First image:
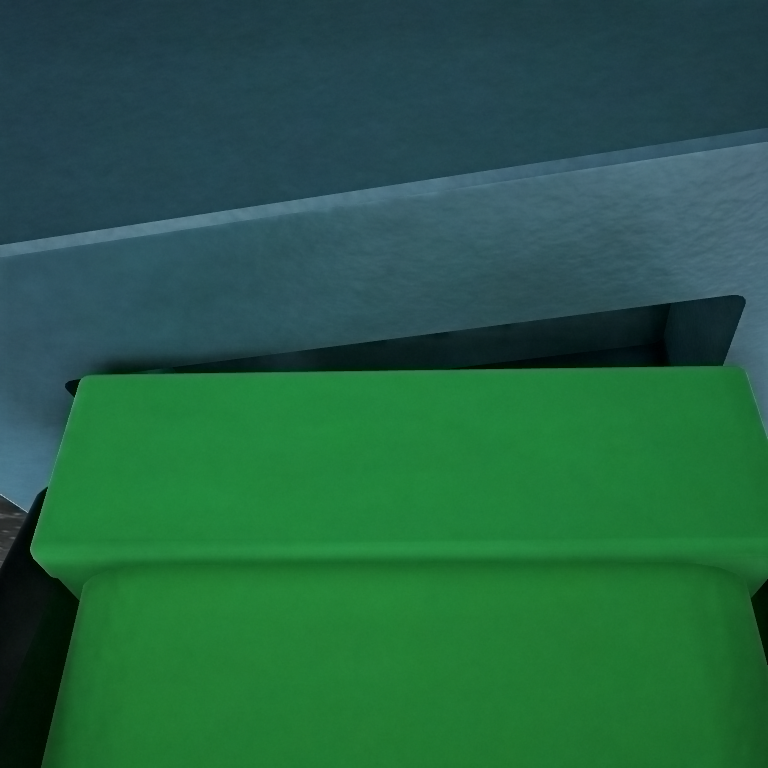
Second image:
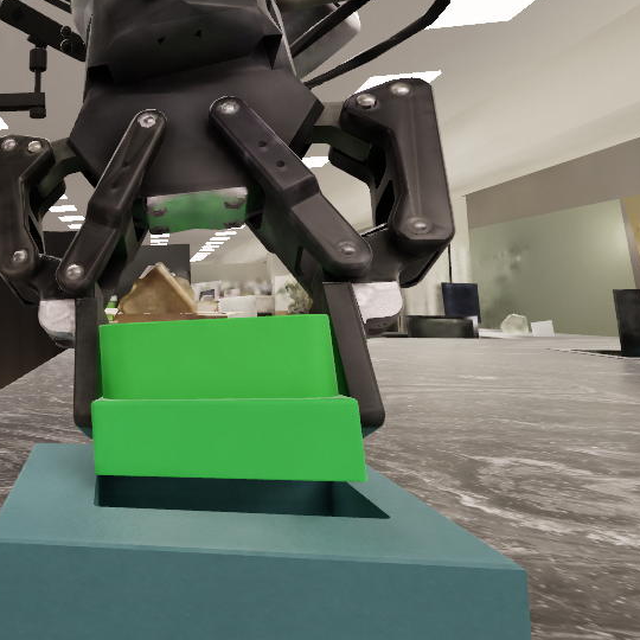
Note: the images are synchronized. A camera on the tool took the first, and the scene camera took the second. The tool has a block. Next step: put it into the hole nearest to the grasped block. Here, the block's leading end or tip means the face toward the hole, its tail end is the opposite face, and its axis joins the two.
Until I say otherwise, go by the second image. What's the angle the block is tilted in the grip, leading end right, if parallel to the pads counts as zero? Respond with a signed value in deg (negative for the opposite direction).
0
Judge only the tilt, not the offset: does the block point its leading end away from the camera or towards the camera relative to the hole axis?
towards
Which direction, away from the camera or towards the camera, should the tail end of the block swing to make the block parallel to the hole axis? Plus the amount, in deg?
towards, 5 degrees
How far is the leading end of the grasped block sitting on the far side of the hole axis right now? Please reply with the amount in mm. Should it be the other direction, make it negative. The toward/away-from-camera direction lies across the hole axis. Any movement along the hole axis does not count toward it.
1.9
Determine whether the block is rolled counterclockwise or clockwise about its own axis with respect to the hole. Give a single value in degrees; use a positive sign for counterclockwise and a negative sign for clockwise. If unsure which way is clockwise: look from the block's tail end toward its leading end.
-8
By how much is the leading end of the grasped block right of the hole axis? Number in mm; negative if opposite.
-0.5
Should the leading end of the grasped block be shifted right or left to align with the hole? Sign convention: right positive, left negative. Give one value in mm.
0.5
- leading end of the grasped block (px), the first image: (409, 453)
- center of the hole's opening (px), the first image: (411, 422)
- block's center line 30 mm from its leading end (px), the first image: (412, 749)
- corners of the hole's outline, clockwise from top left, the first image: (58, 381), (749, 292), (690, 454), (188, 507)
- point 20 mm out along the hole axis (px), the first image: (422, 596)
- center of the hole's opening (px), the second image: (222, 485)
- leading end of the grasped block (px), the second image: (219, 464)
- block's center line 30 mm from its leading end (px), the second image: (209, 352)
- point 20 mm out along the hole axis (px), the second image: (219, 409)
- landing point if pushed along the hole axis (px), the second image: (220, 483)
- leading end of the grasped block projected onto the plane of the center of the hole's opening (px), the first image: (407, 414)
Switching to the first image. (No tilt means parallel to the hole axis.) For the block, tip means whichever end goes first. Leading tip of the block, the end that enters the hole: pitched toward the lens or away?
Away
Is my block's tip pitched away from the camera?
Yes.
